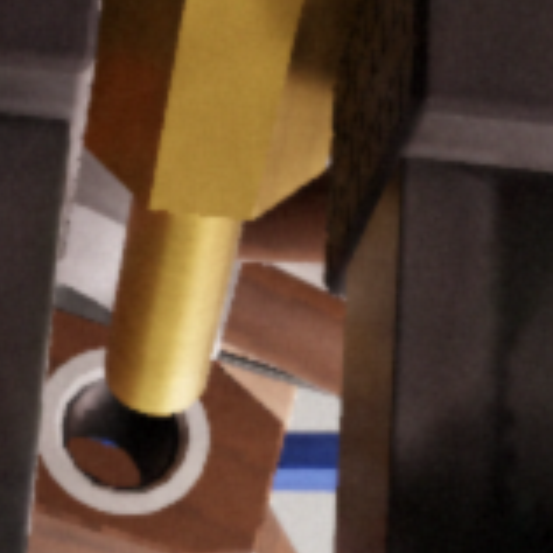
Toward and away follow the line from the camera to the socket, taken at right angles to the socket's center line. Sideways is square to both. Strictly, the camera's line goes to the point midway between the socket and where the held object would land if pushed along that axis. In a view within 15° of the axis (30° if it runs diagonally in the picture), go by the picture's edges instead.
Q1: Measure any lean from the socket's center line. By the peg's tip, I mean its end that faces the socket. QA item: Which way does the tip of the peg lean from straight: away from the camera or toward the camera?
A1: The tip leans 5° toward the camera.
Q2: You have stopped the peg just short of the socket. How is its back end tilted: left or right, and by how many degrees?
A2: Left, 8°
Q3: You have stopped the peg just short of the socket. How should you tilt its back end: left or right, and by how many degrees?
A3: Right, 8°
